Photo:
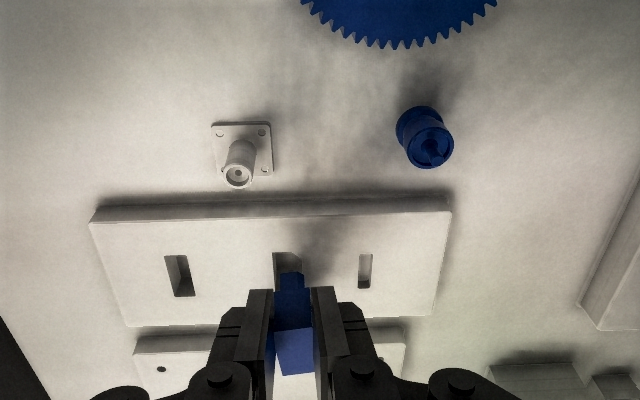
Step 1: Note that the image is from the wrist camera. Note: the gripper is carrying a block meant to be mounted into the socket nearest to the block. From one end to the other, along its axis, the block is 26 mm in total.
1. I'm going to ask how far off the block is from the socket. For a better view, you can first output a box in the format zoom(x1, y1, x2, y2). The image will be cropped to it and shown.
zoom(210, 220, 390, 400)
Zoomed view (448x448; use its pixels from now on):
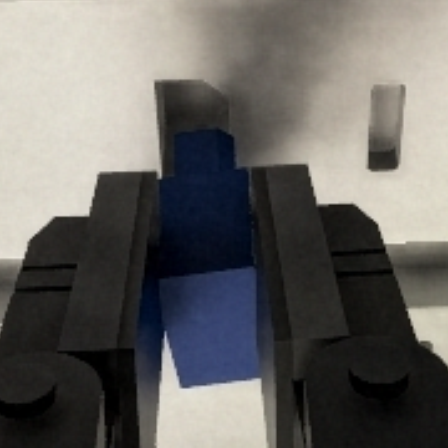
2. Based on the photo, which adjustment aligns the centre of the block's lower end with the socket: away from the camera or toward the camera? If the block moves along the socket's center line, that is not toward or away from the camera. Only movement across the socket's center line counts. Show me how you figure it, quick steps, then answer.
Leading end at (212, 172), socket at (194, 130)
Gap along the axis ≈ 3.4 mm
Pushed straight in, it lands at (212, 155)
Its miss has a component of 24.1 px away from the camera
Scale that way ≈ 5.17 px/mm
Offset = 24.1 / 5.17 = 4.7 mm
Answer: Toward
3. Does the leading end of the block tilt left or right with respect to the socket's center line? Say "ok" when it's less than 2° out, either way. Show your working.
Leading end at (212, 172)
20 mm back along its center line: (214, 288)
If it were straight, that would be at (212, 288)
The difference has a component of 2.3 px right
At about 8.02 px/mm, that's 2.3 / 8.02 = 0.3 mm
Its rear end leans asin(0.3 / 20) = 1° that way, so its leading end points left
Answer: ok
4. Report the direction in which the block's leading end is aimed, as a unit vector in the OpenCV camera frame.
[-0.06, -0.56, 0.83]
